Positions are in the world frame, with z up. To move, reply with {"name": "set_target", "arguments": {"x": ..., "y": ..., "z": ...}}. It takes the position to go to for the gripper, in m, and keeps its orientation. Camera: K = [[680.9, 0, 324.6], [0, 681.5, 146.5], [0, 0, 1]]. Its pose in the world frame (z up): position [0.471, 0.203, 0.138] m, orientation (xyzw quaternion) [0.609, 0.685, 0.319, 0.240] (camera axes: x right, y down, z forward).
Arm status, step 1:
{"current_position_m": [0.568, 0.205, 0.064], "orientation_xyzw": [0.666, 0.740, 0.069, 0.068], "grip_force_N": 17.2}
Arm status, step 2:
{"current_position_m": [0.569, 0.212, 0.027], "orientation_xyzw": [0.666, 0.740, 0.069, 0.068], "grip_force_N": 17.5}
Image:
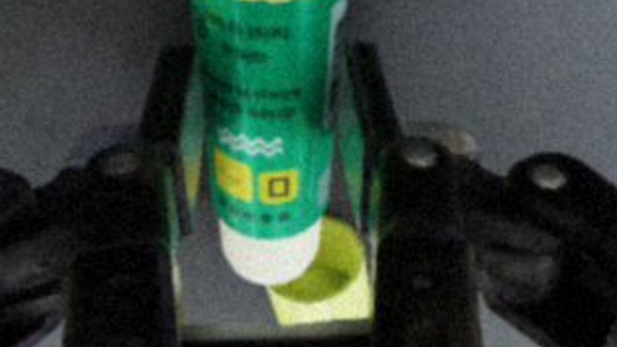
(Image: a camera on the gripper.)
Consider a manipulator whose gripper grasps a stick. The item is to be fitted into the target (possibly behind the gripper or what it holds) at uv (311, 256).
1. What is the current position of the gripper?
[0.569, 0.212, 0.027]
